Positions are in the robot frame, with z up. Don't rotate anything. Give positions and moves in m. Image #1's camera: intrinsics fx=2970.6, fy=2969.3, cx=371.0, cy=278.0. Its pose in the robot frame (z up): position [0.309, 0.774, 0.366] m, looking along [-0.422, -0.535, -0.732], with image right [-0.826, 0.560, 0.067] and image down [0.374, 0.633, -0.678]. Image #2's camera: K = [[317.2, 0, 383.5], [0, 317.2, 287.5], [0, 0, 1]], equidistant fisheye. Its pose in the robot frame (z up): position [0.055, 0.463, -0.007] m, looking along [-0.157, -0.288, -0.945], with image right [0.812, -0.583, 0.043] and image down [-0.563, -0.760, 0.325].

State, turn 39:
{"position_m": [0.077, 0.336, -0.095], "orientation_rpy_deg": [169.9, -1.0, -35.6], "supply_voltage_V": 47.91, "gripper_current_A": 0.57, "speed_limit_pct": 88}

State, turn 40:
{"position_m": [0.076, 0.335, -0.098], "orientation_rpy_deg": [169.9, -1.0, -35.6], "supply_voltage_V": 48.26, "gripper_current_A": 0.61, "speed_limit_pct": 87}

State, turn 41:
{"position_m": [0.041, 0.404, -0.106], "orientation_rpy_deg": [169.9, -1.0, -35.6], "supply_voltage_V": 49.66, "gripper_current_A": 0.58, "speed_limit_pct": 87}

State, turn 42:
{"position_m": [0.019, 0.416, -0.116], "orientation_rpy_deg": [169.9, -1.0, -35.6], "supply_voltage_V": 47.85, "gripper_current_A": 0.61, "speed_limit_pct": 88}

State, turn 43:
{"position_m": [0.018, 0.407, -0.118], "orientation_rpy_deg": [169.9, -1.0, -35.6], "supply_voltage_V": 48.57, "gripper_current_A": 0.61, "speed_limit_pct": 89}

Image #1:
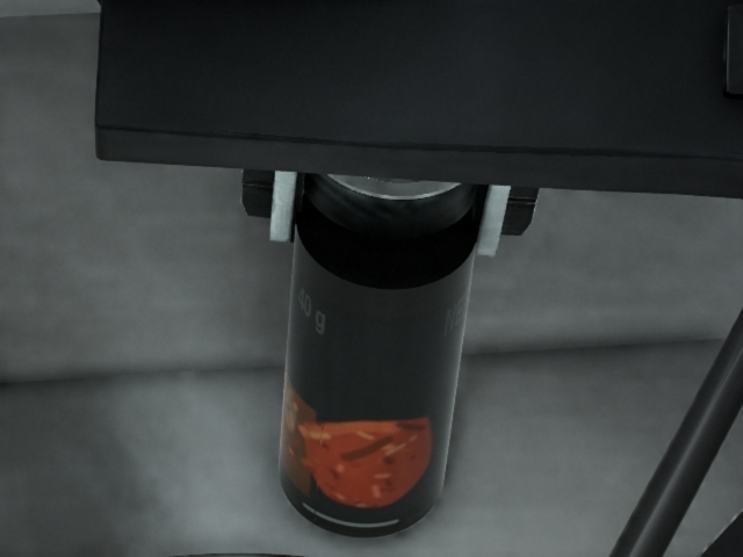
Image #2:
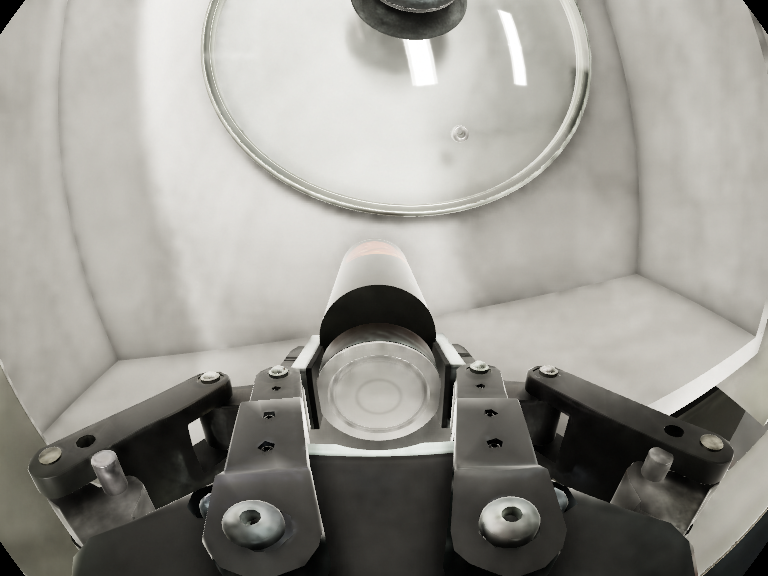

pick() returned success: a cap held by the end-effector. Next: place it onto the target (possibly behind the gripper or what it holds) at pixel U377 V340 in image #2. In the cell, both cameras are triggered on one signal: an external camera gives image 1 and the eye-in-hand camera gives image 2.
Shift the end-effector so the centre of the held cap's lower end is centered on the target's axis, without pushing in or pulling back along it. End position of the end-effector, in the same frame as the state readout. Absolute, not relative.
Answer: [0.025, 0.416, -0.118]

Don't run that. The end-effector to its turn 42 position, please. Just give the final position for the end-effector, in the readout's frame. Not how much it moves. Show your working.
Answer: Now at [0.018, 0.407, -0.118]
Move by [0.001, 0.009, 0.002]
x: 0.018 + 0.001 = 0.019
y: 0.407 + 0.009 = 0.416
z: -0.118 + 0.002 = -0.116
=> [0.019, 0.416, -0.116]
